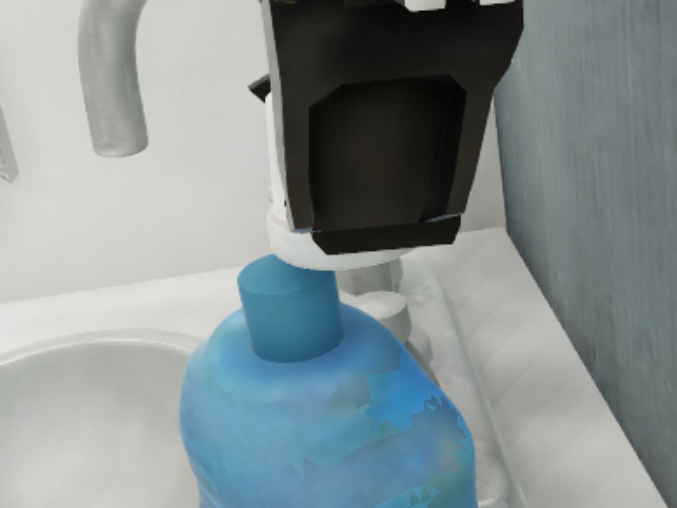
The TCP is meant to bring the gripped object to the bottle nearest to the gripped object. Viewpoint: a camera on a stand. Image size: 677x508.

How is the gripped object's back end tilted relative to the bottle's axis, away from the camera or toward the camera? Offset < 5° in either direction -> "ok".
ok
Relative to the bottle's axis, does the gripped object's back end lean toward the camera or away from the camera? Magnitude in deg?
1° away
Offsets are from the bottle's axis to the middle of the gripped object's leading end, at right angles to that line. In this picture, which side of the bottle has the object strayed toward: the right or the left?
It has strayed toward the right.
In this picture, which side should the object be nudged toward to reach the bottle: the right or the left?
It should be nudged toward the left.
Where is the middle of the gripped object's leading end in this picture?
(351, 236)
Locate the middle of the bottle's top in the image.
(284, 269)
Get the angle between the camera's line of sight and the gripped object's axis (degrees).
67
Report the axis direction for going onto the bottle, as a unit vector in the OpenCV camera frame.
[0.20, 0.93, 0.32]
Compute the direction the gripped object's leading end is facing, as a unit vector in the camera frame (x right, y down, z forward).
[0.19, 0.93, 0.30]
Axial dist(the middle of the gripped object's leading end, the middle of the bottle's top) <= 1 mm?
no
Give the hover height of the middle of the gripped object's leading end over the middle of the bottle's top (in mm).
4
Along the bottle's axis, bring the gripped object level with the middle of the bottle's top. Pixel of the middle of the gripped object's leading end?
(355, 259)
